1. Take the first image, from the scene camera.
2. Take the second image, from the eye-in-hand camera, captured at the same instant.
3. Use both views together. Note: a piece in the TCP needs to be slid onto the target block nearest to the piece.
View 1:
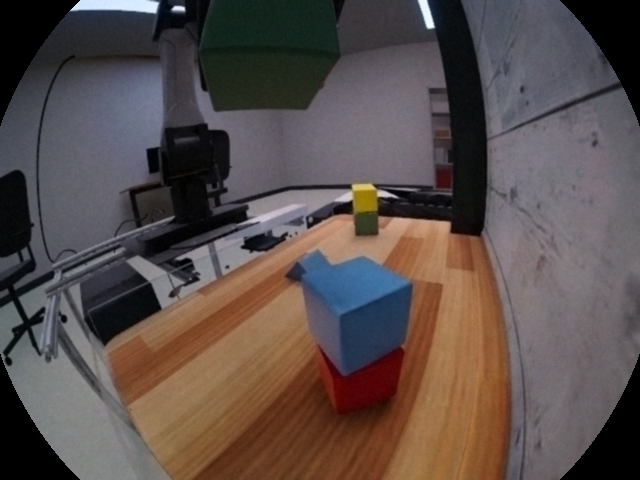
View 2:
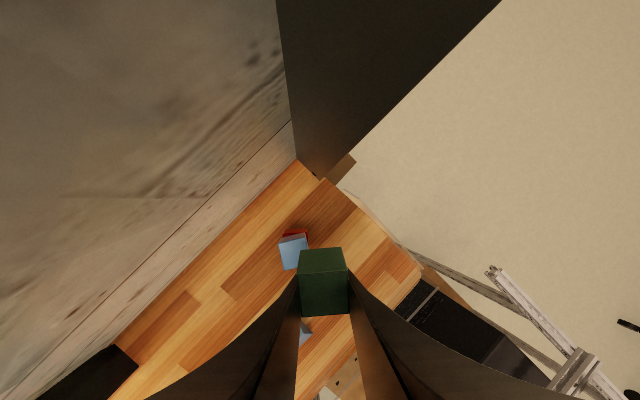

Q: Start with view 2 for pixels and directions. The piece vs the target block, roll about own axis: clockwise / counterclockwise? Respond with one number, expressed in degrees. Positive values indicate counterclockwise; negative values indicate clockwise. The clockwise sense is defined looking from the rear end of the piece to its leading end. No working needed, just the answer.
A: -8
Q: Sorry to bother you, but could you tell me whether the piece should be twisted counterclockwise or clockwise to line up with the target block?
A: Counterclockwise
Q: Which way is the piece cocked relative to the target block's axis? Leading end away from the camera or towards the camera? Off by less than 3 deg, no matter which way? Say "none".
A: towards
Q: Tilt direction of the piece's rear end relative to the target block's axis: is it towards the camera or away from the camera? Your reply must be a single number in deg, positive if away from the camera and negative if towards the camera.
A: 12
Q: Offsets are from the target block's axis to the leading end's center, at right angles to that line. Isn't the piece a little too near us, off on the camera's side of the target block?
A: Yes
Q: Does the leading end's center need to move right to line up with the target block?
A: no
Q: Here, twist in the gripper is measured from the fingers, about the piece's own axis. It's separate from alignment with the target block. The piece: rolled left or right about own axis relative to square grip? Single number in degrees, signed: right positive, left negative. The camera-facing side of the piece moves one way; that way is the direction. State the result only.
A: -1
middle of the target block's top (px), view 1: [354, 278]
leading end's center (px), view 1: [265, 86]
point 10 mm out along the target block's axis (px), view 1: [353, 251]
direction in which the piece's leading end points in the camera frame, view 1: [0.07, 0.99, 0.11]
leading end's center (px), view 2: [322, 266]
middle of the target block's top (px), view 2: [294, 254]
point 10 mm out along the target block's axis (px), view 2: [294, 257]
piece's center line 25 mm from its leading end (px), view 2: [323, 290]
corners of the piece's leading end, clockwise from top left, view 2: [299, 249], [341, 245], [343, 282], [303, 285]
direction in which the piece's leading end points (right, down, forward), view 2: [-0.02, -0.22, 0.98]
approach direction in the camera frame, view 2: [-0.10, 0.00, 1.00]
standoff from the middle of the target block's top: 6.03 cm
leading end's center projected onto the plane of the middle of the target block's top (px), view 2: [316, 245]
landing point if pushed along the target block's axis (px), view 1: [294, 304]
